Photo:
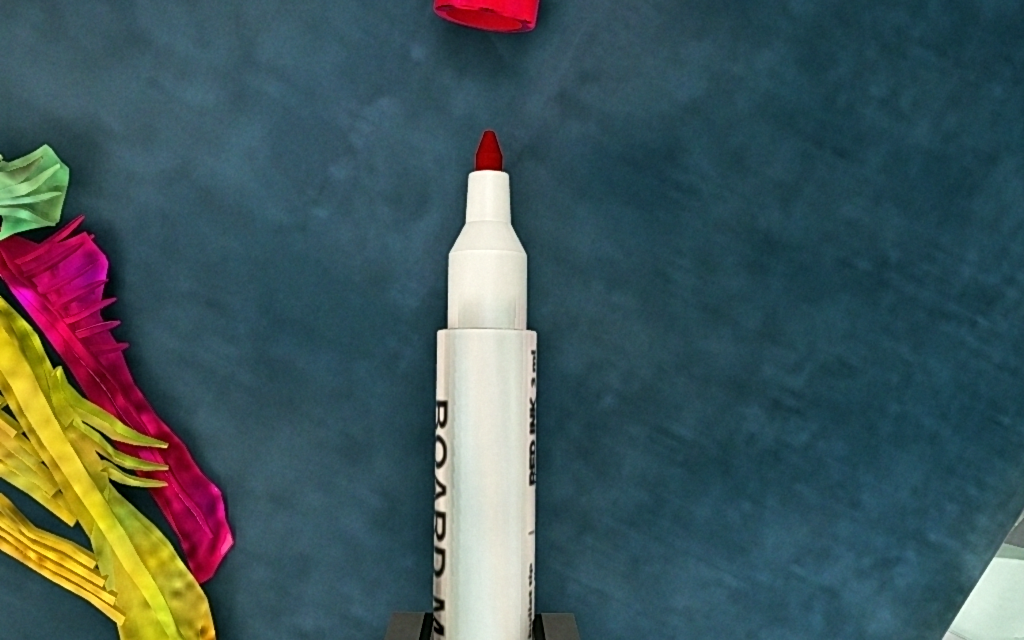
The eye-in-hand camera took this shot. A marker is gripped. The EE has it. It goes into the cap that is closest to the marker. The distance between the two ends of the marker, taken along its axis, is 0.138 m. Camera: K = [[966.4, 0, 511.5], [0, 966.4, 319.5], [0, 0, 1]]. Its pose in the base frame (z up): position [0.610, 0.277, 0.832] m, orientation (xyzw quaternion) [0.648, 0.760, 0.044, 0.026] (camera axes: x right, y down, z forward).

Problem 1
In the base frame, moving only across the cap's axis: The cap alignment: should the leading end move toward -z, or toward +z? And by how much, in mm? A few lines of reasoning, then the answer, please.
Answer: Move to the right ≈ -3.6 mm, along [0.00, 1.00, -0.03]
Move away from the viewer ≈ 7.1 mm, along [0.00, -0.03, -1.00]
z: -3.6 × -0.03 + 7.1 × -1.0 = -7.0 mm
=> -z, 7.0 mm

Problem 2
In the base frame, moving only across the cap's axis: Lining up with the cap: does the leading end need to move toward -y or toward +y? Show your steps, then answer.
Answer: Move to the right ≈ -3.6 mm, along [0.00, 1.00, -0.03]
Move away from the viewer ≈ 7.1 mm, along [0.00, -0.03, -1.00]
y: -3.6 × 1.0 + 7.1 × -0.03 = -3.8 mm
=> -y

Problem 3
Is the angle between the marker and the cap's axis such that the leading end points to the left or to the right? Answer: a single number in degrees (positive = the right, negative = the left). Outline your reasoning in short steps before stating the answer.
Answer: Leading end at x=489, y=131
50 mm back along its center line: x=485, y=446
If it were straight, that would be at x=441, y=435
The difference has a component of 43.4 px to the right
At about 6.24 px/mm, that's 43.4 / 6.24 = 7.0 mm
Its rear end leans asin(7.0 / 50) = 8° that way, so its leading end points to the left
=> -8

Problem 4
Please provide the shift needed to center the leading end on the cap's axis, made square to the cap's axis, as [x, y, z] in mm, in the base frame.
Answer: [0.0, -3.8, -7.0]

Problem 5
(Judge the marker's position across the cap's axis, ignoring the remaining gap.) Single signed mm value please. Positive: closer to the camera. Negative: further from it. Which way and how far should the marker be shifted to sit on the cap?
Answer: -7.1

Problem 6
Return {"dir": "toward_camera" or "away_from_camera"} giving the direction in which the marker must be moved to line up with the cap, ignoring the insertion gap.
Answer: {"dir": "away_from_camera"}

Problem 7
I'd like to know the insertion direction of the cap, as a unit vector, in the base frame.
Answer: [-1.00, 0.00, 0.00]

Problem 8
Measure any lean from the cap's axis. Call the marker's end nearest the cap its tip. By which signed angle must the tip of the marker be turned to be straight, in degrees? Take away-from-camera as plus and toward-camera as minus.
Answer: -10°
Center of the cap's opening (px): x=484, y=19
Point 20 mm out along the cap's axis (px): x=465, y=140
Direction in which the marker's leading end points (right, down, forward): [0.01, -1.00, 0.07]
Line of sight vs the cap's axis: 79 degrees
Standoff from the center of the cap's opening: 18.5 mm
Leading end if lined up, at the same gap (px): x=466, y=131
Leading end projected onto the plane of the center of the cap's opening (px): x=507, y=14
